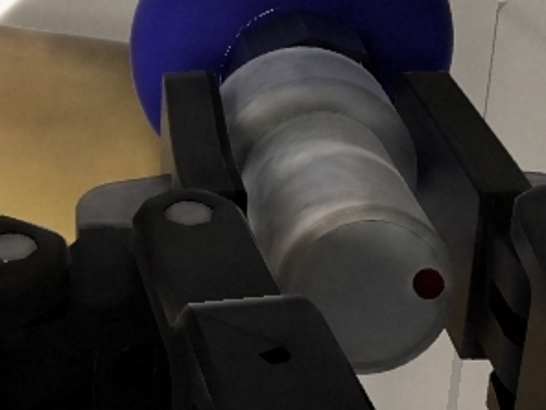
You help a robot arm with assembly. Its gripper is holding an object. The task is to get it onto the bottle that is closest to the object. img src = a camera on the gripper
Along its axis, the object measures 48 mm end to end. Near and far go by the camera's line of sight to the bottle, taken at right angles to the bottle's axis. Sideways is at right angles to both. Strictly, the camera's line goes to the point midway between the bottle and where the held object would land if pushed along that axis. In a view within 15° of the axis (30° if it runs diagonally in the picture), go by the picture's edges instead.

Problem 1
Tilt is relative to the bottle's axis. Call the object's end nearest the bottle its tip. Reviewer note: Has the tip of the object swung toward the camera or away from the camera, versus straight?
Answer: The tip has swung 5.9° away from the camera.
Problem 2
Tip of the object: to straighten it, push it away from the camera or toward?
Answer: Toward
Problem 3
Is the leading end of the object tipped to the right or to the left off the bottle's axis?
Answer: Left
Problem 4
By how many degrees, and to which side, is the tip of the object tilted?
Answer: 4.1° to the left
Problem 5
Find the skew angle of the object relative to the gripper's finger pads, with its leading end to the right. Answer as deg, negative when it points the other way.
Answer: -0.1
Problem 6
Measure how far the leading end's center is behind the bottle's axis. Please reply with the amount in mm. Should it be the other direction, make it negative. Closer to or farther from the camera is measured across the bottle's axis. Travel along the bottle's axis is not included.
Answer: 3
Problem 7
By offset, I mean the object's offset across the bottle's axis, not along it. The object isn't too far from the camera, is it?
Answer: Yes, it is.
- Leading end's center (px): (297, 142)
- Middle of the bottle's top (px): (311, 111)
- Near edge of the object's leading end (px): (264, 52)
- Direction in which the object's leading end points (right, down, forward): [-0.03, -0.21, 0.98]
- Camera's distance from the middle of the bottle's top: 17.7 cm
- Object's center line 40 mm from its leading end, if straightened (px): (352, 301)
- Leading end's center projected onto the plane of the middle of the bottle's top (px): (295, 135)
